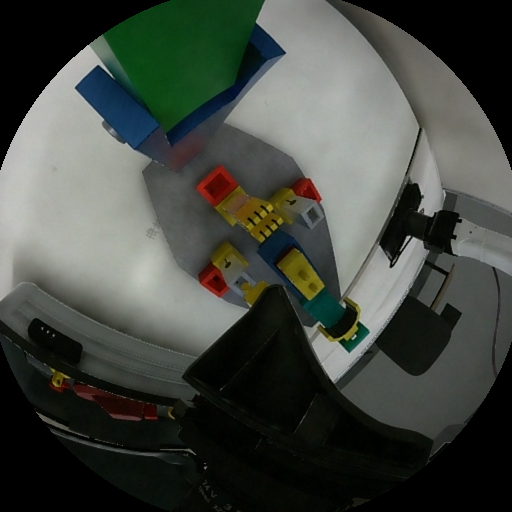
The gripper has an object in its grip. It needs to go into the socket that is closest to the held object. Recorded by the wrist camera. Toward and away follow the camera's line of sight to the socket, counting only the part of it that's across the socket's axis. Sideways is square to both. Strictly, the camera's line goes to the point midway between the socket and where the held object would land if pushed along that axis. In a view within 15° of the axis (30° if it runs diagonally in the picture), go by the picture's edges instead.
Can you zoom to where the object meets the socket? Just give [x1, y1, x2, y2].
[200, 240, 300, 340]
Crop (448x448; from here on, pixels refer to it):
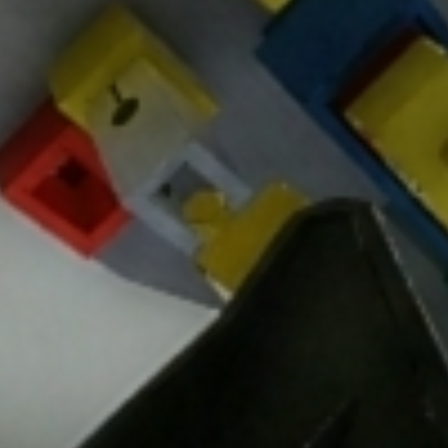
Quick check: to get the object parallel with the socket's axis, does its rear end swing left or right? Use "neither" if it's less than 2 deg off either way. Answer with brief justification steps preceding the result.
Leading end at (205, 216)
10 mm back along its center line: (233, 236)
If it were straight, that would be at (222, 245)
The difference has a component of 13.6 px right
At about 5.36 px/mm, that's 13.6 / 5.36 = 2.5 mm
Its rear end leans asin(2.5 / 10) = 14° that way, so its leading end points left
Final answer: left
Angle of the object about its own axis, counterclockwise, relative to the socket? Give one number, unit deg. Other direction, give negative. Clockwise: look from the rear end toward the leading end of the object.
-11
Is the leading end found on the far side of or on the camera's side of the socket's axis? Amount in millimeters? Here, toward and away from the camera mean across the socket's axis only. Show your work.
Leading end at (205, 216), socket at (190, 199)
Gap along the axis ≈ 14.4 mm
Pushed straight in, it lands at (184, 180)
Its miss has a component of 19.5 px towards the camera
Scale that way ≈ 3.82 px/mm
Offset = 19.5 / 3.82 = 5.1 mm
Final answer: 5.1 mm to the camera's side
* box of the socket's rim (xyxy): [150, 163, 228, 232]
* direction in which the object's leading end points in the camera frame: [-0.55, -0.24, 0.80]
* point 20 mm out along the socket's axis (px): (220, 252)
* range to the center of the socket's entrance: 17.8 cm
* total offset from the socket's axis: 5.2 mm
